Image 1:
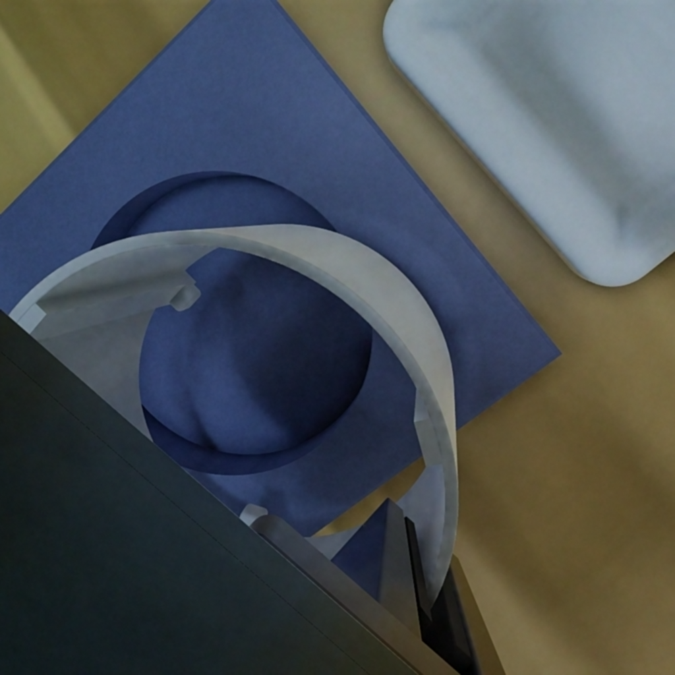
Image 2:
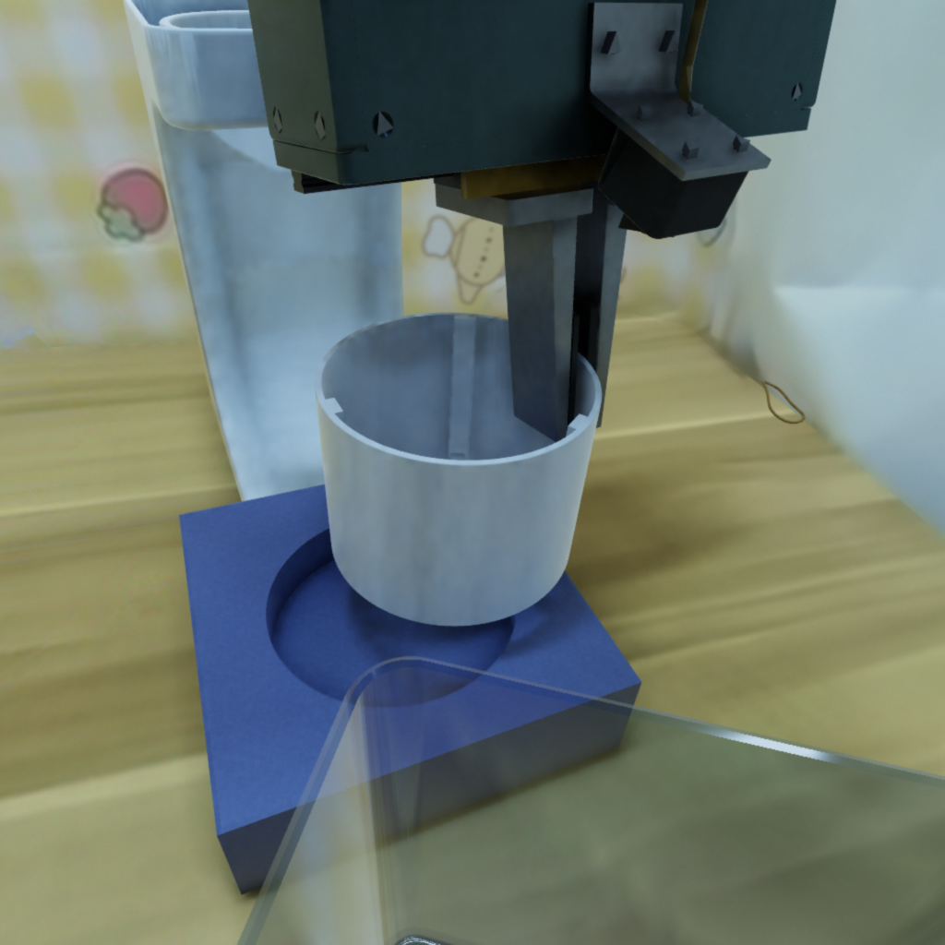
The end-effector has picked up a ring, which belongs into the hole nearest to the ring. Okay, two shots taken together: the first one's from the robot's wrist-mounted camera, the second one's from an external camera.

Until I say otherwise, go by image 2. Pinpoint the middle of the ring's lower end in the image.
(451,530)
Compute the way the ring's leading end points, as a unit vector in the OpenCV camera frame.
[-0.06, 0.77, 0.63]
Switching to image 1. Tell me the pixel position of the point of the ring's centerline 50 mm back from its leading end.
(221,464)
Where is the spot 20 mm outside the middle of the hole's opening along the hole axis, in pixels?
(192,342)
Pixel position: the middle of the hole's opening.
(219,329)
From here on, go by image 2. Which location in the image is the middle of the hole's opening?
(394,596)
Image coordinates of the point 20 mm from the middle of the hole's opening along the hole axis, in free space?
(392,555)
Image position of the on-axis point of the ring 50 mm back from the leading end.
(457,411)
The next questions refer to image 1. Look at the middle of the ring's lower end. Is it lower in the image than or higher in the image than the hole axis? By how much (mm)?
Lower, 12.7 mm
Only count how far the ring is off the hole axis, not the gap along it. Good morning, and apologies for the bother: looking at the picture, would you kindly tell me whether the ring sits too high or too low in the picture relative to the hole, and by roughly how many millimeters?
Too low, by 12.7 mm
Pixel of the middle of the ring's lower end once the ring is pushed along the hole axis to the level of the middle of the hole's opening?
(299,377)
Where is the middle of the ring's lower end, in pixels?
(286,391)
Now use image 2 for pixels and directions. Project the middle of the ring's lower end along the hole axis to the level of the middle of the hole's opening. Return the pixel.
(450,561)
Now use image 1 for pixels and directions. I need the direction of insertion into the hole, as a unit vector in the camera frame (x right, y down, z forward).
[0.15, -0.17, 0.97]
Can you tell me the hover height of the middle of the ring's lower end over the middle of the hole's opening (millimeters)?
15.3 mm
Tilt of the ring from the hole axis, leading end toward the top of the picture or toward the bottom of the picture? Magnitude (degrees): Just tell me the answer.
0 degrees
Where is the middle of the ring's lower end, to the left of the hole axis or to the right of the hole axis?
Right
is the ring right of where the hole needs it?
yes
